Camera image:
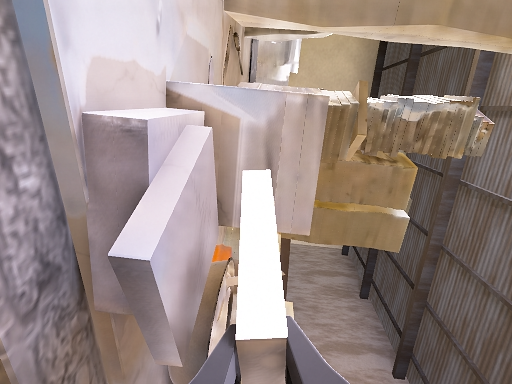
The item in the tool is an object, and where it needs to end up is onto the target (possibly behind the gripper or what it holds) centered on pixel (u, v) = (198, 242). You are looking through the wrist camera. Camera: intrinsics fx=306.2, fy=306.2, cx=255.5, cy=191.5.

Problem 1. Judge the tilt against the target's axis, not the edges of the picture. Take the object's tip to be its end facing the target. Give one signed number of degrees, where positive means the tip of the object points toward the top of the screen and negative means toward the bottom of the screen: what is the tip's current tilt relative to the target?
-9
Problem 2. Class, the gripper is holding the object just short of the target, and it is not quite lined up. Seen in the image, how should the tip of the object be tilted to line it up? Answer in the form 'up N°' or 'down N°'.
up 9°
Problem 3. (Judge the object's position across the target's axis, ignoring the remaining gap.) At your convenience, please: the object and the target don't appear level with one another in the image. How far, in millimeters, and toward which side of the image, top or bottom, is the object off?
Toward the bottom, 25.8 mm
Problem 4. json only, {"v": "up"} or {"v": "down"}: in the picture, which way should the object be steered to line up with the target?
{"v": "up"}
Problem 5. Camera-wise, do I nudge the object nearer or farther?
farther
